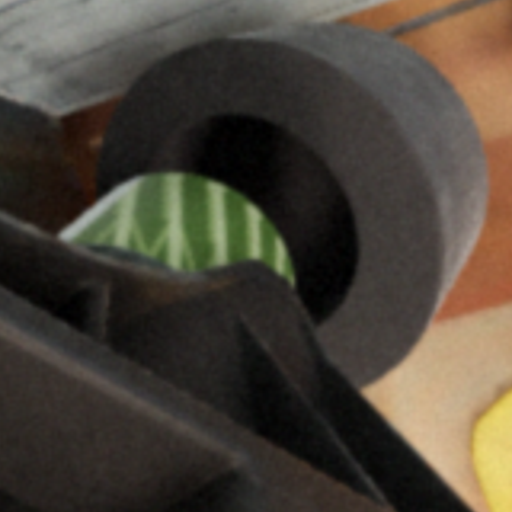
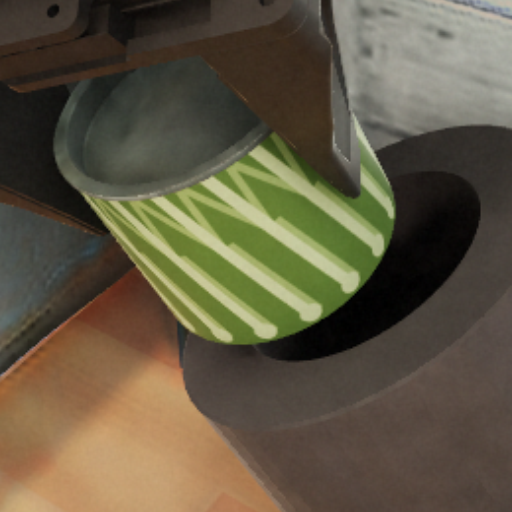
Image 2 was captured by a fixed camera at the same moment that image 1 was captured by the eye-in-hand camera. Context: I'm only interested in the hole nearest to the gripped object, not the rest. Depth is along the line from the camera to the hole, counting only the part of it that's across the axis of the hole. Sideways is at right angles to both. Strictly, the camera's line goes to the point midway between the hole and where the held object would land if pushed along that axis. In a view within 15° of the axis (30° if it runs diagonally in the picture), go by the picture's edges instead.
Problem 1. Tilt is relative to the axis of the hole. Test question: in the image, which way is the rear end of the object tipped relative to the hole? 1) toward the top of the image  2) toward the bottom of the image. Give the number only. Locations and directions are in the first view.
2
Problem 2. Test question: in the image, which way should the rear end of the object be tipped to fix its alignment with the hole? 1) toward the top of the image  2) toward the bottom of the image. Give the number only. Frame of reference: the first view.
1
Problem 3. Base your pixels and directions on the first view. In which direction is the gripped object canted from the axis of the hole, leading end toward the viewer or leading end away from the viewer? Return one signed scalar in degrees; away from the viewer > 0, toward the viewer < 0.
+13
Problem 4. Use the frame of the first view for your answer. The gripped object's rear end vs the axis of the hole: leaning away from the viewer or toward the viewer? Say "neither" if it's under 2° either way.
toward
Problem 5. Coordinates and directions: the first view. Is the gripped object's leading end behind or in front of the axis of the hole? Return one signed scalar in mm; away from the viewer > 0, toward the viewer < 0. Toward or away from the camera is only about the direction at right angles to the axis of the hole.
+16.9
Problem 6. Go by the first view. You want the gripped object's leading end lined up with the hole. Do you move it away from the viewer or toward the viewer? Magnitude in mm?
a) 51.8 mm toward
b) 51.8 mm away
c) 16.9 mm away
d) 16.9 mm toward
d
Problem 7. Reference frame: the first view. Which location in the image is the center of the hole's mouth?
(238, 231)
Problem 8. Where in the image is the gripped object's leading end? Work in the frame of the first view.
(180, 278)
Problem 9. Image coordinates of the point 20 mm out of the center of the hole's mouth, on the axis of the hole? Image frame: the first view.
(203, 255)
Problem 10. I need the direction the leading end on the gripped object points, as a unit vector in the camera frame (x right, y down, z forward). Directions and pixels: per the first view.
[0.35, -0.31, 0.88]
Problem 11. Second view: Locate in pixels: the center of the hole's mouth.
(359, 260)
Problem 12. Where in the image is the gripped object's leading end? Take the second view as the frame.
(277, 239)
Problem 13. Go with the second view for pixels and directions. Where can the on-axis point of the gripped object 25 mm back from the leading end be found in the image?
(236, 175)
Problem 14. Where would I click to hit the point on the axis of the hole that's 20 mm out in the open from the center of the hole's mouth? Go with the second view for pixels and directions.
(318, 202)
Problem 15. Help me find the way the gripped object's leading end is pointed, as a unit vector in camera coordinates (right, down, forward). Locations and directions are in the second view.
[0.40, 0.70, 0.59]
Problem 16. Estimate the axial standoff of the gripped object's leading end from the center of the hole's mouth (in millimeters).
14.0
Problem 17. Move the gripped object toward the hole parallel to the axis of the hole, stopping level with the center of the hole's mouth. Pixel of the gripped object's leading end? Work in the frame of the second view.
(305, 278)
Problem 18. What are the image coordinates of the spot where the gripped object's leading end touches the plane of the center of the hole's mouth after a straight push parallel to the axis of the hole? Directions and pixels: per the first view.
(205, 261)
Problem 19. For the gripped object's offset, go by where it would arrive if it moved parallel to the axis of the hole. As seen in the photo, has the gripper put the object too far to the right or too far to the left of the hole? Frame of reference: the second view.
It has put it too far to the left.
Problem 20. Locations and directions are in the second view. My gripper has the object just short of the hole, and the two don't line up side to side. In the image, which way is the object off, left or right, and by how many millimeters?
Left, 14.3 mm
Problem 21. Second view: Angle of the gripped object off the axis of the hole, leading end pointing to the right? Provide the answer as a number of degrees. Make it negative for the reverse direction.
-3
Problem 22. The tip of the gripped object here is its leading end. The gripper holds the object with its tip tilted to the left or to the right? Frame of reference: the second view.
The tip is tilted to the left.
